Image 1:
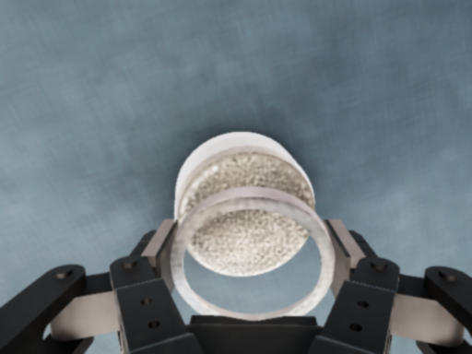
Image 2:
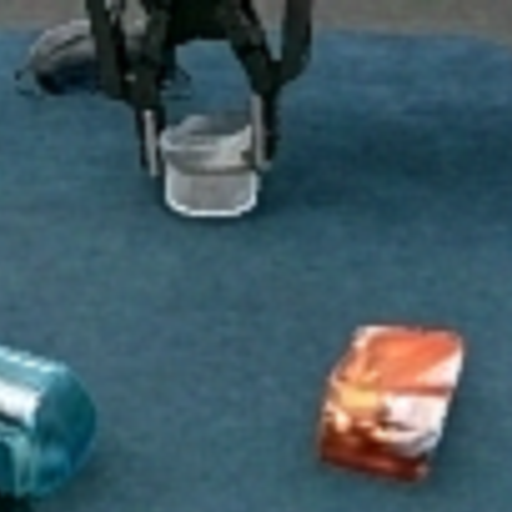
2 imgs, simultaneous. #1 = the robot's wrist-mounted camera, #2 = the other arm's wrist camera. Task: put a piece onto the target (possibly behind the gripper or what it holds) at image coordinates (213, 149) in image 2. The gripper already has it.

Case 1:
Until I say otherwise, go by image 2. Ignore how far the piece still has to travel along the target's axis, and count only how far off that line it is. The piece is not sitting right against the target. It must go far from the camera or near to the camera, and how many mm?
Far from the camera, by 12.3 mm.

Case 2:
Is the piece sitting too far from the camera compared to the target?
No

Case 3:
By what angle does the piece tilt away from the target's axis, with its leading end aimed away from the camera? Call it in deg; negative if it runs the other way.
-0.2

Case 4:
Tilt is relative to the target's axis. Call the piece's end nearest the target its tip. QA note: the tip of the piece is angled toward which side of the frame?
Right

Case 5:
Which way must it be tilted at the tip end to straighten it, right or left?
left

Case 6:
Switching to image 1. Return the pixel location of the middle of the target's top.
[248, 220]

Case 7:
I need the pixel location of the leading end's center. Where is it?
[251, 256]

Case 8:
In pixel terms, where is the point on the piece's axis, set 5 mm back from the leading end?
[251, 264]

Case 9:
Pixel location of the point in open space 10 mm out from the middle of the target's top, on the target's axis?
[252, 233]

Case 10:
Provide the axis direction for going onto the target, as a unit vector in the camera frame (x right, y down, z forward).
[-0.13, -0.37, 0.92]

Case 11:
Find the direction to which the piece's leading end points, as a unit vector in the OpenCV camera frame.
[0.03, -0.41, 0.91]

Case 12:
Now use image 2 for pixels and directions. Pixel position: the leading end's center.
[208, 144]

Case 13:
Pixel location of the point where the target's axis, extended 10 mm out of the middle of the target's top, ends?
[214, 131]

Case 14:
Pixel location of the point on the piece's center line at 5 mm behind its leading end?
[207, 135]

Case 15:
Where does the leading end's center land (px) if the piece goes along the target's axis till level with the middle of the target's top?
[208, 156]

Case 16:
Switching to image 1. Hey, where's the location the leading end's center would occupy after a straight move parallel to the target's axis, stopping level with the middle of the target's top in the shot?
[248, 247]
